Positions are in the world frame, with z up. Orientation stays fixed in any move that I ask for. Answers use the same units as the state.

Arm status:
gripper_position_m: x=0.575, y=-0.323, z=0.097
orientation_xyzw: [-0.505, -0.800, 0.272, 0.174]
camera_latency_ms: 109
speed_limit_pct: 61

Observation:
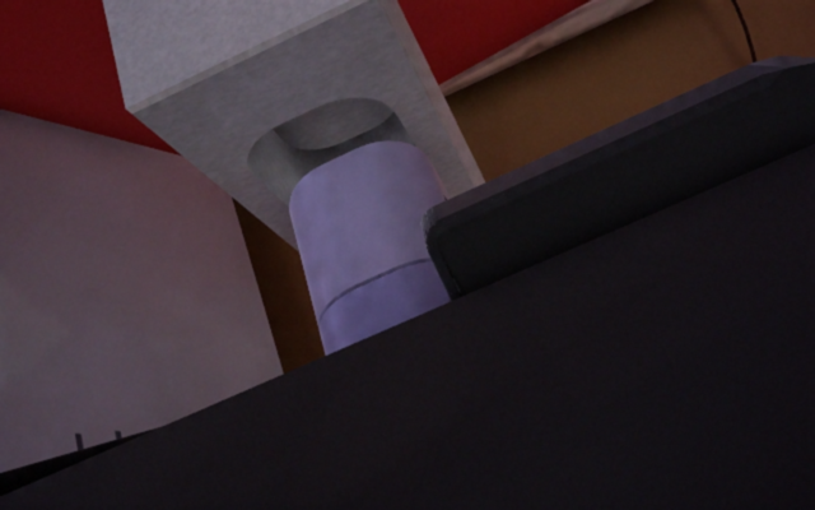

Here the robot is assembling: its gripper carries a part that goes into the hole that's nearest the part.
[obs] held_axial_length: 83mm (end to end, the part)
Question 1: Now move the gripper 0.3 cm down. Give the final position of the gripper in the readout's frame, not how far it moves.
x=0.575, y=-0.323, z=0.094
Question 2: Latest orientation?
[-0.505, -0.800, 0.272, 0.174]
